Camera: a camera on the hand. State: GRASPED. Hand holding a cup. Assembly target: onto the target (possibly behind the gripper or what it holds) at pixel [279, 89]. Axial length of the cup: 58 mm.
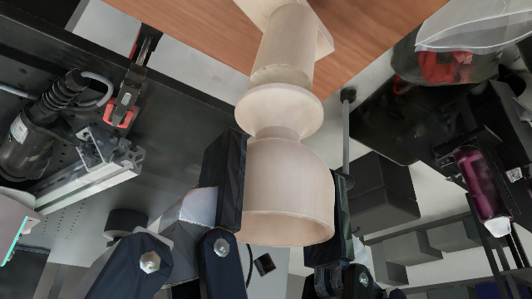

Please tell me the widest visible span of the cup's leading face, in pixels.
88
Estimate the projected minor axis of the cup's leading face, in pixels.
54
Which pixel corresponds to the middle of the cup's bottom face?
(279, 111)
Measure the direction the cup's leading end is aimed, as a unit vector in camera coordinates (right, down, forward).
[0.06, -0.86, 0.50]
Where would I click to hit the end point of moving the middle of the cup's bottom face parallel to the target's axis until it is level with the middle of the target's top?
(279, 92)
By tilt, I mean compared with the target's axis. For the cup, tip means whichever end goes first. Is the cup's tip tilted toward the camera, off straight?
Yes.
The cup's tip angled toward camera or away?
toward
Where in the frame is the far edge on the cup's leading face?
(279, 135)
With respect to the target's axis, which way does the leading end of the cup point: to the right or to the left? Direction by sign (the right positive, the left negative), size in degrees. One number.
2
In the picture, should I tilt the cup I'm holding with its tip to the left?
Yes
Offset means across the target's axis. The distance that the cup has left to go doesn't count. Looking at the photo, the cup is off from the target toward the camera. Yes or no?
No
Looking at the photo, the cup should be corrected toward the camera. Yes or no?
Yes
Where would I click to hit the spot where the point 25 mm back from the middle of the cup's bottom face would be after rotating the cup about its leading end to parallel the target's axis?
(278, 156)
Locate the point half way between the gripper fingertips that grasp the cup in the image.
(278, 158)
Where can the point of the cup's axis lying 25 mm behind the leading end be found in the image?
(276, 157)
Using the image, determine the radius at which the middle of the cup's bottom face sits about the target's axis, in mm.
2.2
